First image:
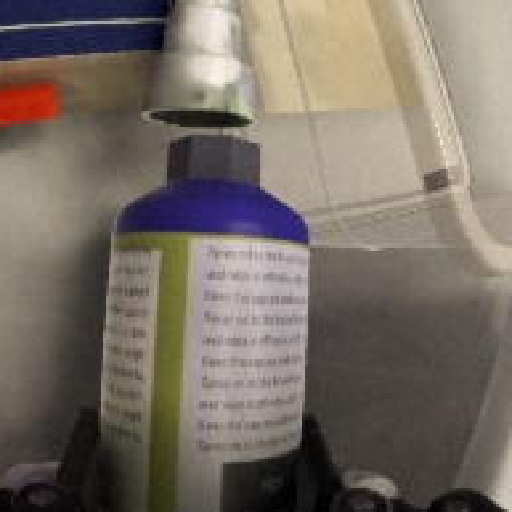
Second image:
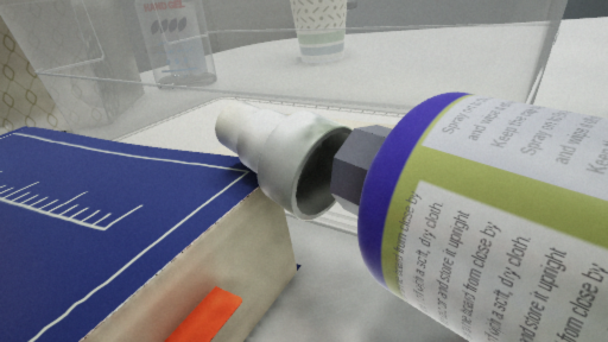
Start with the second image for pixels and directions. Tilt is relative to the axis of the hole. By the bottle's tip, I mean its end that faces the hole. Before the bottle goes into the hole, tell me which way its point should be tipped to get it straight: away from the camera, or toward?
Toward

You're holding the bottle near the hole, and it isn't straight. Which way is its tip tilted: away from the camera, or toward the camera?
away

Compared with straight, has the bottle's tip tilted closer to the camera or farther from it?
Farther from the camera.

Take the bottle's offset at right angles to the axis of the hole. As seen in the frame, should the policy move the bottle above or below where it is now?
Below

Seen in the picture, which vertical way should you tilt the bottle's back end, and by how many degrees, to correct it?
Down, 5°
